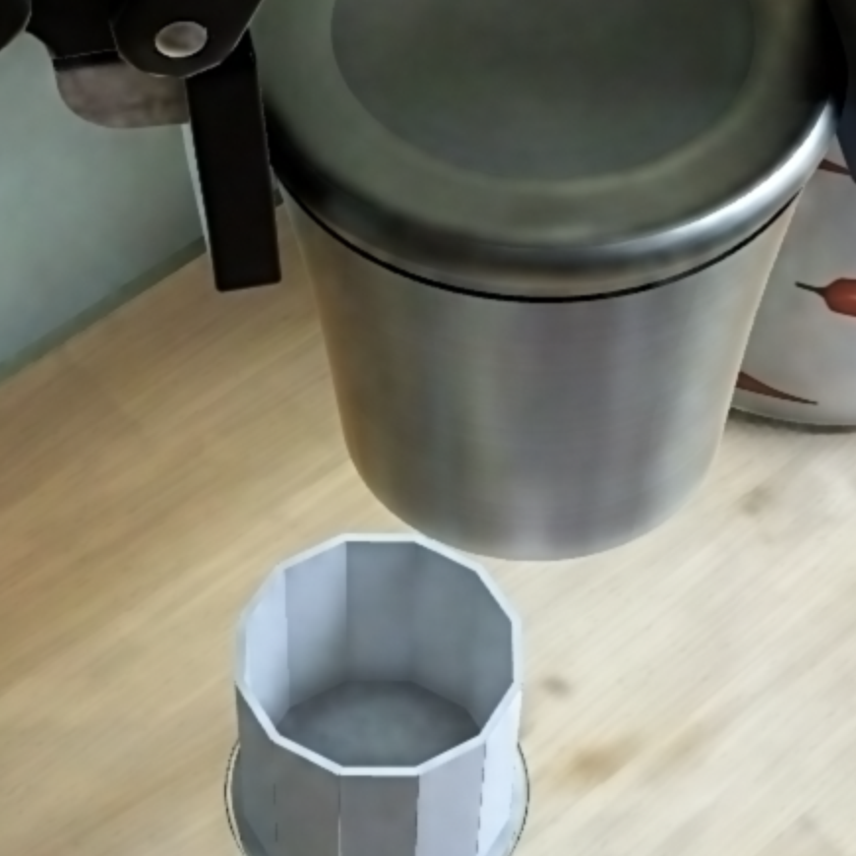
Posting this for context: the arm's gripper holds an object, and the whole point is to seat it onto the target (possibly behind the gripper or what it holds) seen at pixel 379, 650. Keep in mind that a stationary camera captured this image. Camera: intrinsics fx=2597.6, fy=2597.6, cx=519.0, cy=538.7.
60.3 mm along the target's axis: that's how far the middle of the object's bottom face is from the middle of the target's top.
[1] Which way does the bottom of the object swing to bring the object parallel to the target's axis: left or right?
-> left

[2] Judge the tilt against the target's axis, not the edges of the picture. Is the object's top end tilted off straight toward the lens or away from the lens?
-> Away from the lens, 2 degrees.

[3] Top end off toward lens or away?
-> away
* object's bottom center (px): [532, 409]
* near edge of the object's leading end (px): [527, 563]
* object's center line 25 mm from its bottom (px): [536, 272]
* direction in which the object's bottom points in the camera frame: [-0.01, 0.60, 0.80]
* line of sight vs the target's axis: 32°
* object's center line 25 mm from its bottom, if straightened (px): [544, 278]
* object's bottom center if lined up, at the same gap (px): [382, 393]
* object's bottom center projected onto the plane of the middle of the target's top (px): [509, 664]
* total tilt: 3°
